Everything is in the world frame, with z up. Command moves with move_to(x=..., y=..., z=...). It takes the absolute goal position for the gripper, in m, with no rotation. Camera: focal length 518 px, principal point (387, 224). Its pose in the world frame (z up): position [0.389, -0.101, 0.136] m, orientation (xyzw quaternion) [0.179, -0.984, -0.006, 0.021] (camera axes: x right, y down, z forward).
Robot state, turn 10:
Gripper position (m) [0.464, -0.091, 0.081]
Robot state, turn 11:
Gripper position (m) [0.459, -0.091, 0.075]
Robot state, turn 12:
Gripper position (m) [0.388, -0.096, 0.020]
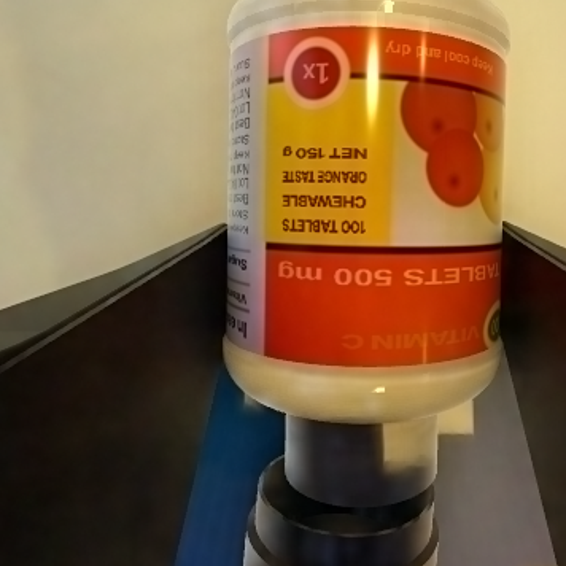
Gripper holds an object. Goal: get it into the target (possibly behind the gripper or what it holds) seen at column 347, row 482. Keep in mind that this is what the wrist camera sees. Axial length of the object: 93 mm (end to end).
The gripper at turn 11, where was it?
[0.459, -0.091, 0.075]
